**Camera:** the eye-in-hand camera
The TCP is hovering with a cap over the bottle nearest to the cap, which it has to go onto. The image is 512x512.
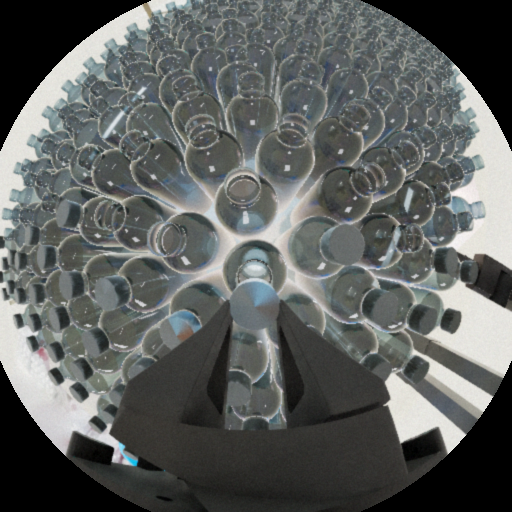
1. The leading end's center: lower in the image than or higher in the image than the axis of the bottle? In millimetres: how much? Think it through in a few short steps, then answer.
Leading end at (254, 300), bottle at (254, 280)
Gap along the axis ≈ 4.6 mm
Pushed straight on, it lands at (254, 298)
Its miss has a component of 17.8 px toward the bottom of the picture
Scale that way ≈ 1.52 px/mm
Offset = 17.8 / 1.52 = 11.7 mm
So: 11.7 mm lower
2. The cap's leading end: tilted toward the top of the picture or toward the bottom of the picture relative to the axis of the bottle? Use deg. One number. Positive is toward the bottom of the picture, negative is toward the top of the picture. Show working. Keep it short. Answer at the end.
Leading end at (254, 300)
10 mm back along its center line: (254, 303)
If it were straight, that would be at (254, 304)
The difference has a component of 0.5 px toward the top of the picture
At about 1.67 px/mm, that's 0.5 / 1.67 = 0.3 mm
Its tail end leans asin(0.3 / 10) = 2° that way, so its leading end points toward the bottom of the picture
So: +2
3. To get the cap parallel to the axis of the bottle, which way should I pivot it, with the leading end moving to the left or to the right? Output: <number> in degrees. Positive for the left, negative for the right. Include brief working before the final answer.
Leading end at (254, 300)
10 mm back along its center line: (254, 303)
If it were straight, that would be at (254, 304)
The difference has a component of 0.2 px to the right
At about 1.75 px/mm, that's 0.2 / 1.75 = 0.1 mm
Its tail end leans asin(0.1 / 10) = 1° that way, so its leading end points to the left
So: -1
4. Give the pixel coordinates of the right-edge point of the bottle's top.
(273, 280)
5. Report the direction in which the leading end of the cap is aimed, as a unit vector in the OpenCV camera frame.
[-0.01, 0.01, 1.00]
